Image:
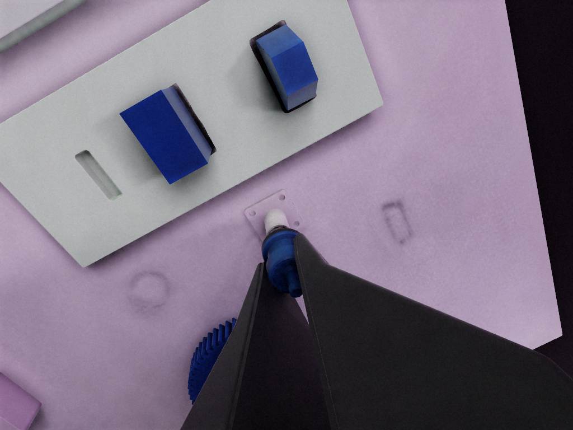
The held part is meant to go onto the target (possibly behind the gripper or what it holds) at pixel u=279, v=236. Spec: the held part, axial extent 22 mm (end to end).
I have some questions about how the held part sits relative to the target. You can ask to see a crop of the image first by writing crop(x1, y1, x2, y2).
crop(250, 200, 350, 300)
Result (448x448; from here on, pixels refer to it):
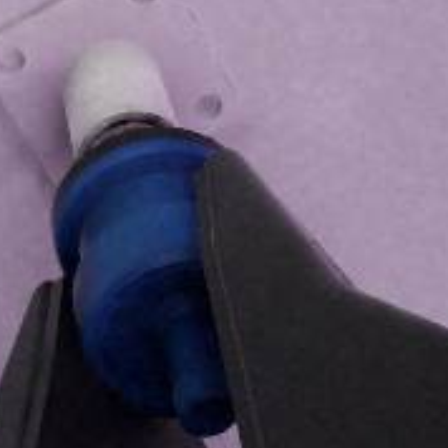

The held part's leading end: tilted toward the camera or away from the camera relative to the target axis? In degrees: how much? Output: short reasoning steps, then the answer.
If it were straight, the held part would be seen about 30° from end-on
It's seen about 35° from end-on
Its tail end leans 35 - 30 = 5° away from the camera, so its leading end points toward the camera
Final answer: toward, 5°

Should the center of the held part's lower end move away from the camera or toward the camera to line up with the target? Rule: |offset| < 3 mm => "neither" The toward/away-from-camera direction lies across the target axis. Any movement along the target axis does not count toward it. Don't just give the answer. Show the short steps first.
Leading end at [150, 210], target at [132, 164]
Gap along the axis ≈ 7.0 mm
Pushed straight on, it lands at [138, 165]
Its miss has a component of 2.6 px away from the camera
Scale that way ≈ 11.75 px/mm
Offset = 2.6 / 11.75 = 0.2 mm
Final answer: neither

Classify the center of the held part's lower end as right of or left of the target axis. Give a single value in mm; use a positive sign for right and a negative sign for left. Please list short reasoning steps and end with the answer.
Leading end at [150, 210], target at [132, 164]
Gap along the axis ≈ 7.0 mm
Pushed straight on, it lands at [138, 165]
Its miss has a component of 5.0 px right
Scale that way ≈ 13.33 px/mm
Offset = 5.0 / 13.33 = 0.4 mm
Final answer: +0.4

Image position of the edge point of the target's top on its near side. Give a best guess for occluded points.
[119, 115]

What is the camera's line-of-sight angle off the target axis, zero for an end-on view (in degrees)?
28°

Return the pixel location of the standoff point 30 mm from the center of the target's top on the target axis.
[197, 400]

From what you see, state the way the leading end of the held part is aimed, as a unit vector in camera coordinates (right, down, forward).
[-0.16, -0.47, 0.87]

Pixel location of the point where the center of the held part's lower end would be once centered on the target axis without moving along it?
[145, 209]
